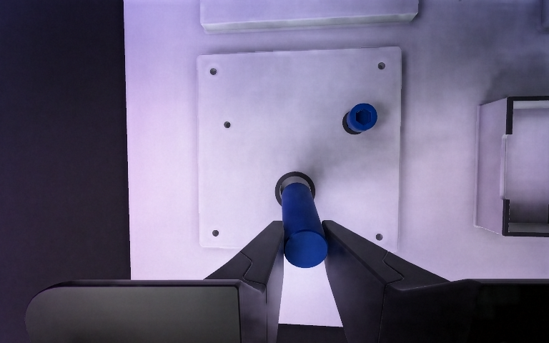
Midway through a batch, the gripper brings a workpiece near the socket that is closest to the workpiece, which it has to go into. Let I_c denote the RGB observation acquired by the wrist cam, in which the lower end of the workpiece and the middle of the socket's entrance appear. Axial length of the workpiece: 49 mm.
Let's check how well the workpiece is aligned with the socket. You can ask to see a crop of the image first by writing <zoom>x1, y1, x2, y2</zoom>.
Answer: <zoom>250, 160, 350, 260</zoom>
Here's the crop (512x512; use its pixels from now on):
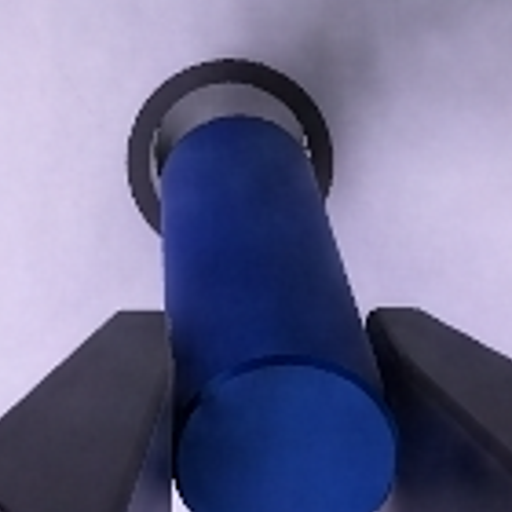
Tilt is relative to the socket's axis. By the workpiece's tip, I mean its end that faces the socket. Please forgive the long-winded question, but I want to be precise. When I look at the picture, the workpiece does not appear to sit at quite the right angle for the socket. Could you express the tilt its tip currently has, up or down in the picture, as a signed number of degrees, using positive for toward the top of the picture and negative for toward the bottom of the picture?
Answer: +15°
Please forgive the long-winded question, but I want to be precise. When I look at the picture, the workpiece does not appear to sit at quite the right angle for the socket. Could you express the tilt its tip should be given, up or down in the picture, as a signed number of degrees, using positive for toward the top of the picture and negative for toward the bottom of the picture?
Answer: -15°
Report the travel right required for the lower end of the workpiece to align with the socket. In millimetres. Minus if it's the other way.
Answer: -0.8
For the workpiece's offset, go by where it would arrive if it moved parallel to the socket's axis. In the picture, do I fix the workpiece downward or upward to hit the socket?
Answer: Fix it upward in the picture.
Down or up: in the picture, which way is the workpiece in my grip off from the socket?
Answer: down
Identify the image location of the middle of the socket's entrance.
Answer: (229, 162)
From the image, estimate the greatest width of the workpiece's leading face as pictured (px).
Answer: 154 px
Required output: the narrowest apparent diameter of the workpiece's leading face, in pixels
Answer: 141 px
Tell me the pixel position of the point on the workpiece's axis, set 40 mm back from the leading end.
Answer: (273, 390)
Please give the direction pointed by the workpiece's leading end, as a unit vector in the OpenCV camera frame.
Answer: [0.01, -0.30, 0.95]
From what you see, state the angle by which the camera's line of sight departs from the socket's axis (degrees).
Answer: 7°
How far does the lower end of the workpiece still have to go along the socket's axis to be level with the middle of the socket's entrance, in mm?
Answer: Can't tell exactly from nearly end-on: roughly 0 to 13 mm. A look from the side would settle it.
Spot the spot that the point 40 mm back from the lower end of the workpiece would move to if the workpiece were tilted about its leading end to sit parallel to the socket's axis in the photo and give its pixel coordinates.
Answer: (232, 260)
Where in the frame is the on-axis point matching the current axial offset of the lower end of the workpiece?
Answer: (228, 166)
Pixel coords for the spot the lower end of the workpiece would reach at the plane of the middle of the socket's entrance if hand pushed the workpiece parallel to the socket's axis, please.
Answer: (237, 181)
